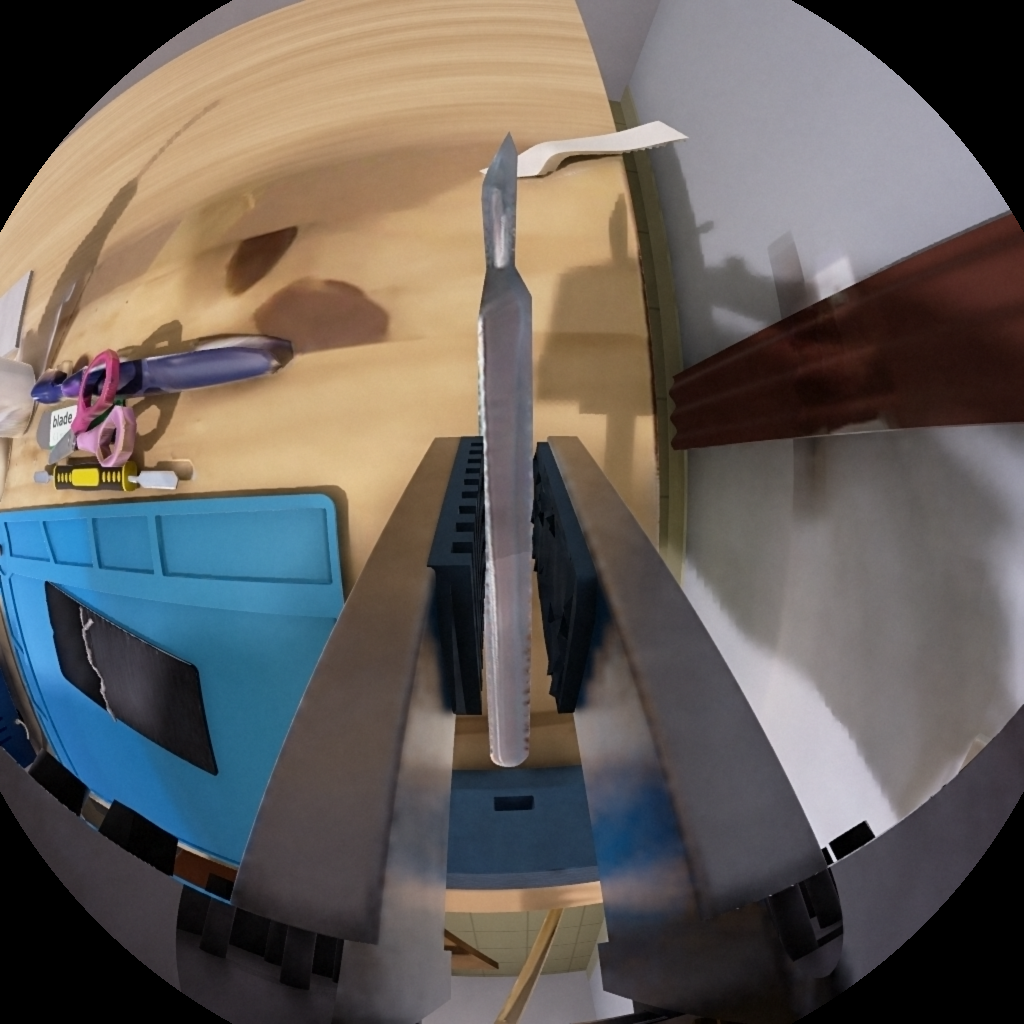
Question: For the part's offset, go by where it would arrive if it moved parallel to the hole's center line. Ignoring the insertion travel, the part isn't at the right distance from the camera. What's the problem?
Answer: It's too close to the camera.
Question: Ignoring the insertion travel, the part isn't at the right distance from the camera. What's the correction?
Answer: Move it farther from the camera.
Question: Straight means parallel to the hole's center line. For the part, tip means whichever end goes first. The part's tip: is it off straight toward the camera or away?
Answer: Toward, by 14°.
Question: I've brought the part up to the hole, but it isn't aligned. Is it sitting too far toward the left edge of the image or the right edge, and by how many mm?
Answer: The left edge, 1.5 mm
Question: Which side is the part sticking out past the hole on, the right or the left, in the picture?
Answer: left
